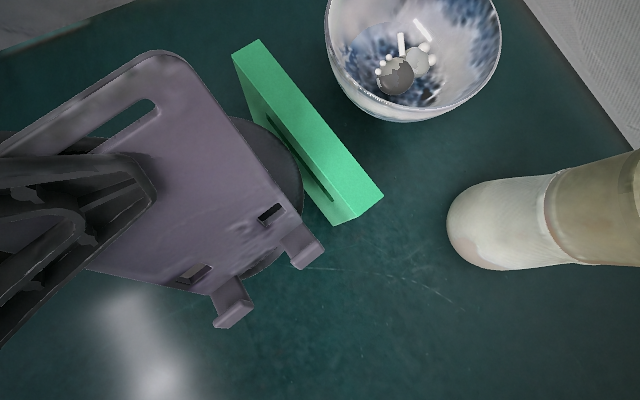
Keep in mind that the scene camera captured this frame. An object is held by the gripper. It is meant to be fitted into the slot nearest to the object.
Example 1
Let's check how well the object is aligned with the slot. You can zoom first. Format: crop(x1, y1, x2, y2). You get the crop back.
crop(30, 10, 400, 380)
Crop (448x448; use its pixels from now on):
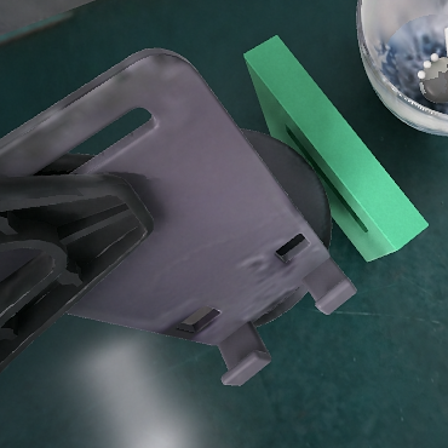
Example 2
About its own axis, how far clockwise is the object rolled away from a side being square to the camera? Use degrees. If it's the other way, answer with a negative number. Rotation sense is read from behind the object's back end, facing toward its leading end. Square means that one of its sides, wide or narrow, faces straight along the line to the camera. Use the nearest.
-16.4
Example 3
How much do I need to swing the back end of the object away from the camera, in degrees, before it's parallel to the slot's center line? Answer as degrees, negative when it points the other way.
-3.6
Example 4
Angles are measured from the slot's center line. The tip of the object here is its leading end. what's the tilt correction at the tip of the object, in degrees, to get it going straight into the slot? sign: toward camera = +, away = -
-3.6°
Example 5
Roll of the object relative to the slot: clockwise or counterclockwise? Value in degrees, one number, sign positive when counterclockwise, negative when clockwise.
-1.2
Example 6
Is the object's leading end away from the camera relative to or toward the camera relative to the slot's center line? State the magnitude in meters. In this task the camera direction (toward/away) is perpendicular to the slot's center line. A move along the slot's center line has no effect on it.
Unclear from this view: somewhere between 0.0080 m toward and 0.0030 m away. A closer look or another angle would help.
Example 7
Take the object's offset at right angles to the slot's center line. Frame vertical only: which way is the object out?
Toward the top
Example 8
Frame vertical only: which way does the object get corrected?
Toward the bottom
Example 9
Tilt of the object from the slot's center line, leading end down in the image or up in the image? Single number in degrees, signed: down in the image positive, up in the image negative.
-1.6
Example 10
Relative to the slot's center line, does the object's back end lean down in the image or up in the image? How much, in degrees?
Down, 1.6 degrees
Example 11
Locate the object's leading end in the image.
[312, 167]
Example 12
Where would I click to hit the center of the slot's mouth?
[325, 178]
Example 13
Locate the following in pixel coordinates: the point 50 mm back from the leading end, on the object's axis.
[217, 237]
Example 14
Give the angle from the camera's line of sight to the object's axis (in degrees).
82.4 degrees
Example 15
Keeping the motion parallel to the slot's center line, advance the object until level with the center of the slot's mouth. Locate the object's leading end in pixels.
[317, 163]
